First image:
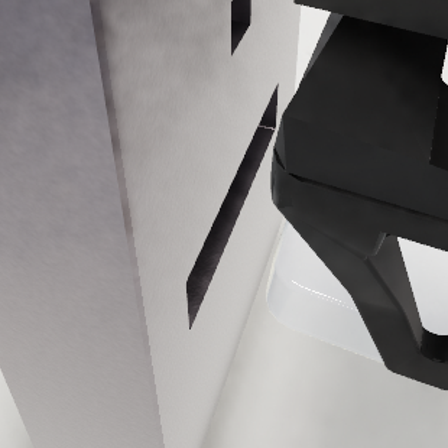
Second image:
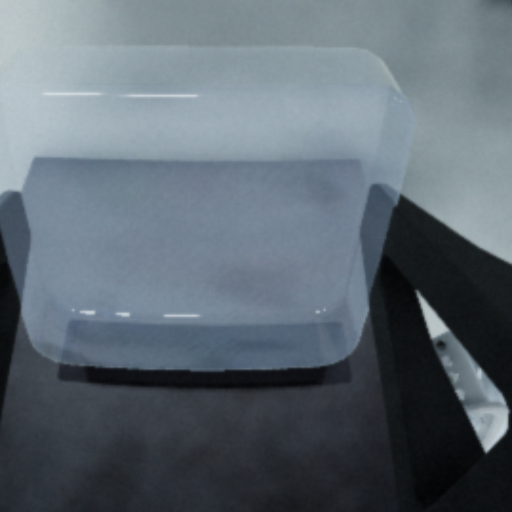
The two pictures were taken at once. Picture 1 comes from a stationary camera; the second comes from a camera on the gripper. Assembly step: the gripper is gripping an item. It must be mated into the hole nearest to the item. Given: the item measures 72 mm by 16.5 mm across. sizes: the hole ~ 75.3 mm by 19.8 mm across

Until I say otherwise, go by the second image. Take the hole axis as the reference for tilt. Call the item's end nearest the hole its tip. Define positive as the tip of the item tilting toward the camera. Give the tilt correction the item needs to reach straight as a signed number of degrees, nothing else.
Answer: -6
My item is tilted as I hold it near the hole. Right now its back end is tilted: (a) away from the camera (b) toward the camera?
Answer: a
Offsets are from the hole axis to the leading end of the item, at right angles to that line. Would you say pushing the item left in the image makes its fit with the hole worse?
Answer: Yes
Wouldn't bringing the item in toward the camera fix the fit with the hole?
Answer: No
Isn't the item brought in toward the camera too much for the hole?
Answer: Yes
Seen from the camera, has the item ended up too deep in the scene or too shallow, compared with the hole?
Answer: Too shallow
